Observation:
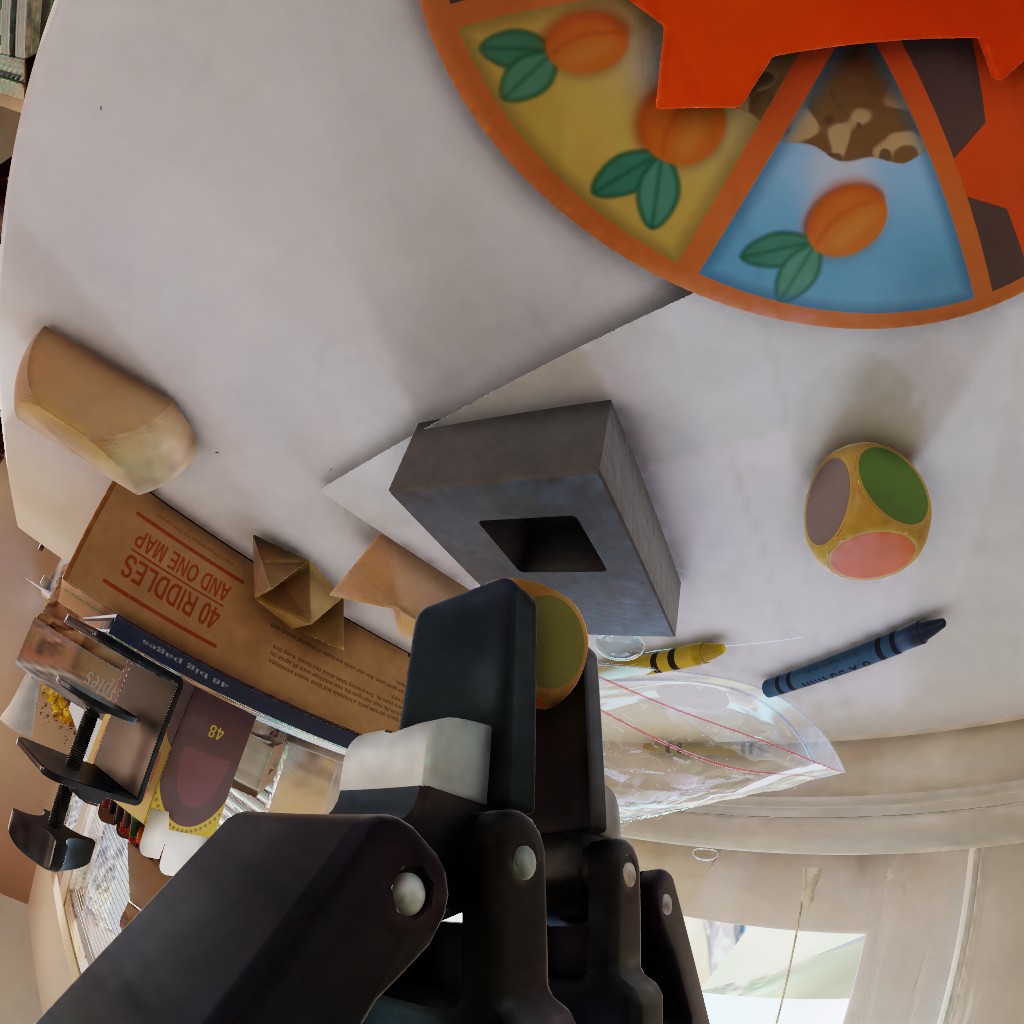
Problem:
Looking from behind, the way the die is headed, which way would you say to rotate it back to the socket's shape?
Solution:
Clockwise.
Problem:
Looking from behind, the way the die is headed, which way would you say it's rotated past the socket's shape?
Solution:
Counterclockwise.
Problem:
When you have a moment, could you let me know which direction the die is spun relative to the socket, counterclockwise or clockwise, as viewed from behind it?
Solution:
Counterclockwise
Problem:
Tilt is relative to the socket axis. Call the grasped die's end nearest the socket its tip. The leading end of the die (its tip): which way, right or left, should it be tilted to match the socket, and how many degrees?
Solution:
Left, 4°
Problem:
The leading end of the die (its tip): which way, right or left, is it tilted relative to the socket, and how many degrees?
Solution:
Right, 4°
